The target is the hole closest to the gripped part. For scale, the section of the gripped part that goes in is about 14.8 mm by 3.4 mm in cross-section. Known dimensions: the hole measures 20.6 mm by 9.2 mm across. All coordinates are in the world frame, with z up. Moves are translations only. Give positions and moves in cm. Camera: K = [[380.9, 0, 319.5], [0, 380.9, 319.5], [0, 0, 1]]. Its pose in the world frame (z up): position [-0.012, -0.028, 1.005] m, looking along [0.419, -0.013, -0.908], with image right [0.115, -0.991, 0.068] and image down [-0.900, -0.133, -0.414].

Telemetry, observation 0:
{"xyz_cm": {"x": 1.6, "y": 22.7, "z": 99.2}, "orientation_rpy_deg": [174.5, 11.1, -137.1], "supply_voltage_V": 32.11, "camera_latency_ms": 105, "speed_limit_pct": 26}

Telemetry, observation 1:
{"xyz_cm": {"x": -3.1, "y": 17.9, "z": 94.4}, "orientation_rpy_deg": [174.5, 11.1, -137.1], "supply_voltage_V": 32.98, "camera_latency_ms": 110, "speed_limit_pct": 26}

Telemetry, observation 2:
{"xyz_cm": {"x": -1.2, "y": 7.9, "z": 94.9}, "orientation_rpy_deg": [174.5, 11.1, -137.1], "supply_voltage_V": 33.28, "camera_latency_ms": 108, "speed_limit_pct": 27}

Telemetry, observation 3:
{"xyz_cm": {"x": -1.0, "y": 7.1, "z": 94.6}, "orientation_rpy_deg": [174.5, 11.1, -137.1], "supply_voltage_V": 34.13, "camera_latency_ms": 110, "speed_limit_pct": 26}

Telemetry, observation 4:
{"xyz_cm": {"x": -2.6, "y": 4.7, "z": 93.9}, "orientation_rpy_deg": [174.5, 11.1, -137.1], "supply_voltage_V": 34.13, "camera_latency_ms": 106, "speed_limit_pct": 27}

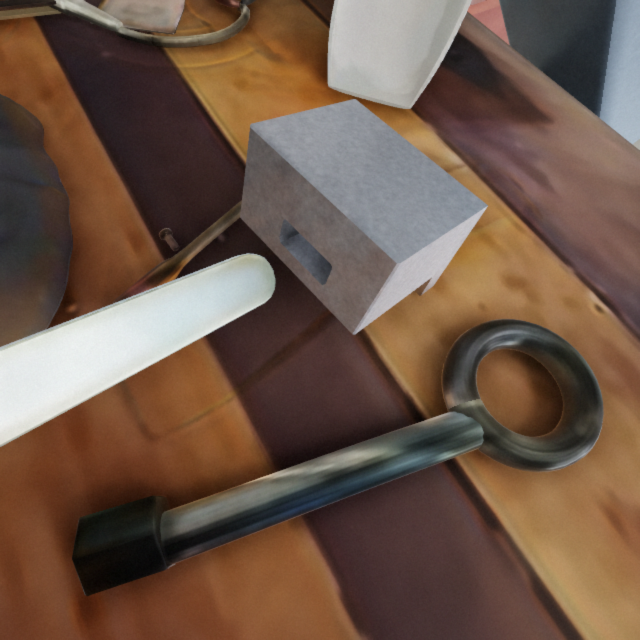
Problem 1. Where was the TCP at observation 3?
{"x": -1.0, "y": 7.1, "z": 94.6}
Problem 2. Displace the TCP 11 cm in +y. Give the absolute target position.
{"x": -2.6, "y": 15.7, "z": 93.9}
